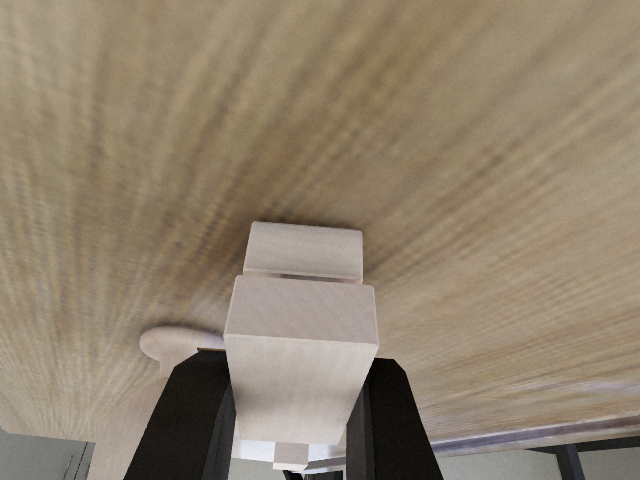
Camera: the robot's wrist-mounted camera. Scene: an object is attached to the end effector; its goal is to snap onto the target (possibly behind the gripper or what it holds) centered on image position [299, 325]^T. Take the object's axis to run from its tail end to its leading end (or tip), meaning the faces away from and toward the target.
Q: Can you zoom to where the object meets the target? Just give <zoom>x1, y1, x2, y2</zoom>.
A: <zoom>120, 140, 460, 480</zoom>
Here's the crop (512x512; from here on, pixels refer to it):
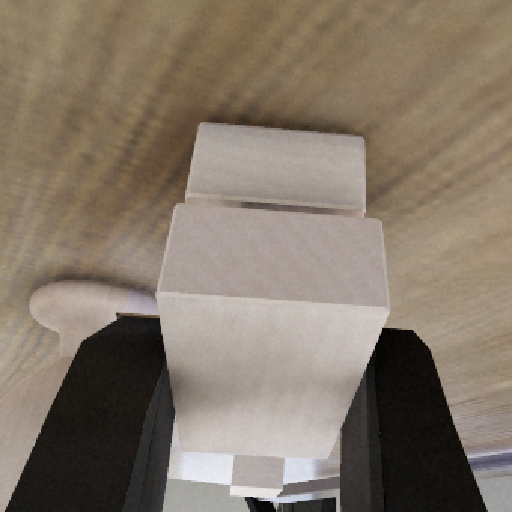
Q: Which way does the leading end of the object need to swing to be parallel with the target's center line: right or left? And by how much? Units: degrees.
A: 1° right
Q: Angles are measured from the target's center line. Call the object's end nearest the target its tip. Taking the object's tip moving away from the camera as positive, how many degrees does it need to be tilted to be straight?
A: -9°
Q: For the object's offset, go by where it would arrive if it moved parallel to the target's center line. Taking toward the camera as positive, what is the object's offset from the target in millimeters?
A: 10 mm
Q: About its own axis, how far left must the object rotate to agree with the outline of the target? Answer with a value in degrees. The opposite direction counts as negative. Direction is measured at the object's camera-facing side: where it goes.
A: 1
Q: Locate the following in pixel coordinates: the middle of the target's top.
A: (270, 278)
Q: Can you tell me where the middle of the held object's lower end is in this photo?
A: (268, 313)
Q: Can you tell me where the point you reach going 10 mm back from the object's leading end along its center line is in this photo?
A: (264, 369)
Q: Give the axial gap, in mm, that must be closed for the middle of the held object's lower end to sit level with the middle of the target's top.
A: 10 mm
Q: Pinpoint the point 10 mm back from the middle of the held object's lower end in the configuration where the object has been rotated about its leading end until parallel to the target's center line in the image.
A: (263, 372)
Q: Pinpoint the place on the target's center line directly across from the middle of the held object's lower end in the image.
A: (265, 331)
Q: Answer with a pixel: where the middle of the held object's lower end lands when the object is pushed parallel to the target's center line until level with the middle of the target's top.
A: (272, 258)
